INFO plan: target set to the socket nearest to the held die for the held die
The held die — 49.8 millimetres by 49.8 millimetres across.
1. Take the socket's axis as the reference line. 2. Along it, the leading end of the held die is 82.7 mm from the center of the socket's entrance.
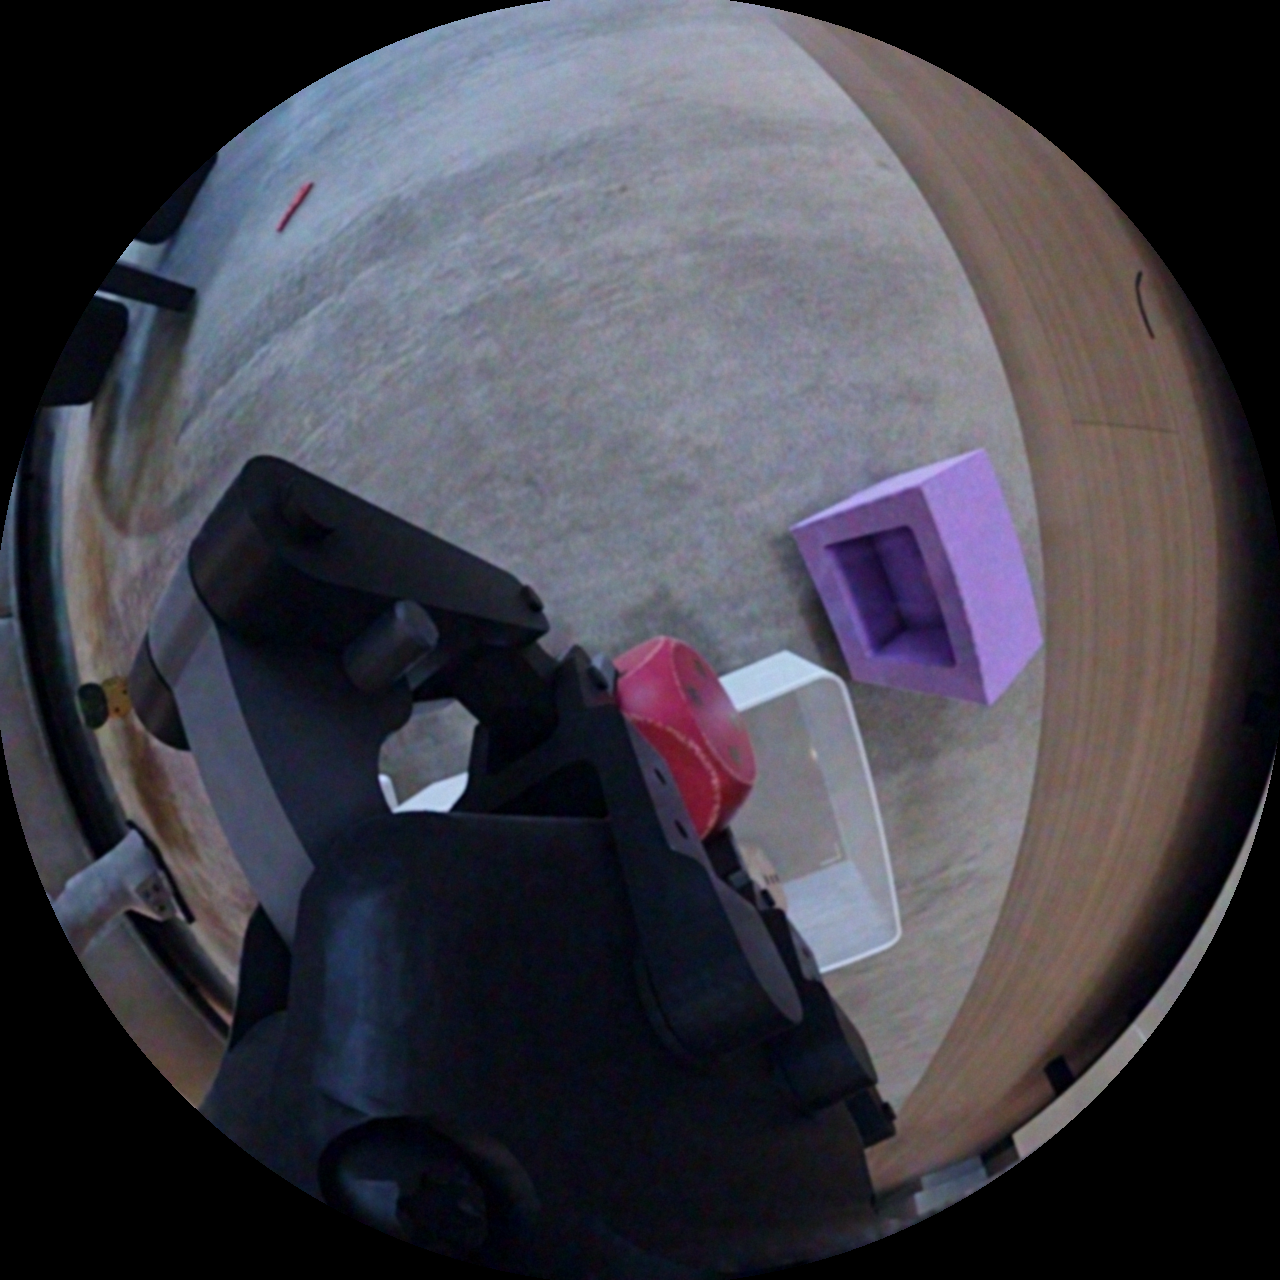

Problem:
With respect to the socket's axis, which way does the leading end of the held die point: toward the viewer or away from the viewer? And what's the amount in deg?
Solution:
toward, 28°

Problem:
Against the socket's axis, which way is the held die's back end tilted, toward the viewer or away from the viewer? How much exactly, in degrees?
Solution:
away, 28°

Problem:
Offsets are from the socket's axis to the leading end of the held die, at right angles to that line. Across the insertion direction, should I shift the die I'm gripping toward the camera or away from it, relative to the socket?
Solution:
I should shift it away from the camera.

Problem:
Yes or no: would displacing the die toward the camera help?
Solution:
No
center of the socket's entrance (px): (886, 601)
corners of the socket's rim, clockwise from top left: (820, 546), (910, 523), (957, 668), (866, 657)
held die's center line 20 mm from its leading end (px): (660, 741)
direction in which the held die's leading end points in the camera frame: [0.80, -0.51, -0.32]
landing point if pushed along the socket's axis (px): (908, 584)
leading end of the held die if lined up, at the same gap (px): (708, 717)
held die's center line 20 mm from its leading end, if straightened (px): (656, 746)
